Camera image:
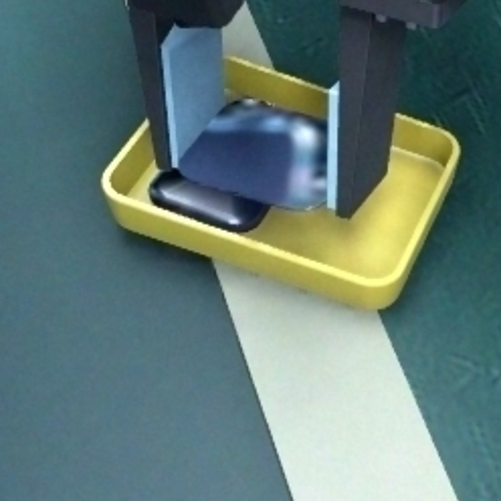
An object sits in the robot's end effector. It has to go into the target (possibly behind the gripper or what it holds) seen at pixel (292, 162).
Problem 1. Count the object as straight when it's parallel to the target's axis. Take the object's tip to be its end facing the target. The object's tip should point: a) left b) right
a

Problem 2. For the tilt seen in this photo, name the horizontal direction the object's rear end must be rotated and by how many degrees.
Right, 7°

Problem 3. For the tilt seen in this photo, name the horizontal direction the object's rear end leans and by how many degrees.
Left, 7°

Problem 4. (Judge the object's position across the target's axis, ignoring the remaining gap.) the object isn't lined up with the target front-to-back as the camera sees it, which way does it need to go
back, away from the camera

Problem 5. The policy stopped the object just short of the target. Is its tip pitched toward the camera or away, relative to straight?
Its tip is pitched toward the camera.

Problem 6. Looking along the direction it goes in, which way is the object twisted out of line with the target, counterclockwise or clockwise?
It's twisted 2° clockwise out of line.

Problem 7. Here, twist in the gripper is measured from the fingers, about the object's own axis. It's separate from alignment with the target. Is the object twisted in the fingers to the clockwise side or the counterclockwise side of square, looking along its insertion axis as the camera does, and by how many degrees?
the clockwise side, 2 degrees

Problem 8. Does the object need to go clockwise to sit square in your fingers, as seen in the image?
No

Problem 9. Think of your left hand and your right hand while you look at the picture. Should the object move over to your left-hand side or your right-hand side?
It should move over to the right-hand side.

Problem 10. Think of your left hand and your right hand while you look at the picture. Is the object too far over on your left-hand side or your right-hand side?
It's too far over on the left-hand side.

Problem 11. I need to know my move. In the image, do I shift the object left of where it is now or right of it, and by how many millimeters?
Right of it, 5.4 mm
